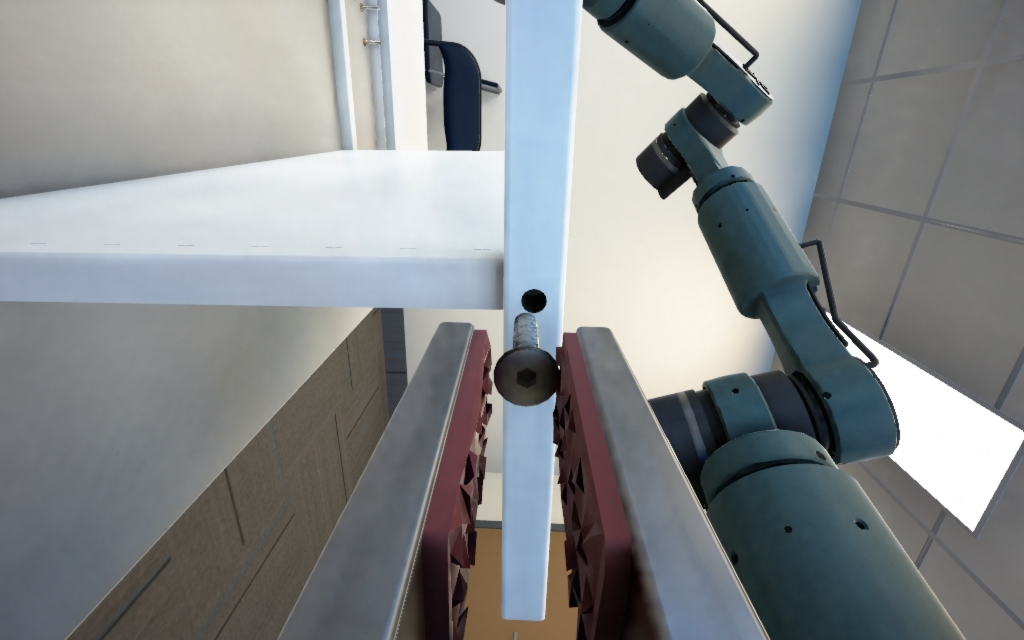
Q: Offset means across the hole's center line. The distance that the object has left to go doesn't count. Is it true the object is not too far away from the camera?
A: Yes
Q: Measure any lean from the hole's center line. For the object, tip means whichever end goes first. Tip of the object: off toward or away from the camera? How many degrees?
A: Away, 4°
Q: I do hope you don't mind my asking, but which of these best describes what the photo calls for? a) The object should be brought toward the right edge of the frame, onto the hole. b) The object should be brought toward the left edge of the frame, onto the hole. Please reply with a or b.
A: a
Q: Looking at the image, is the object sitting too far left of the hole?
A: Yes
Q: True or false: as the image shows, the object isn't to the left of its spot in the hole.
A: False
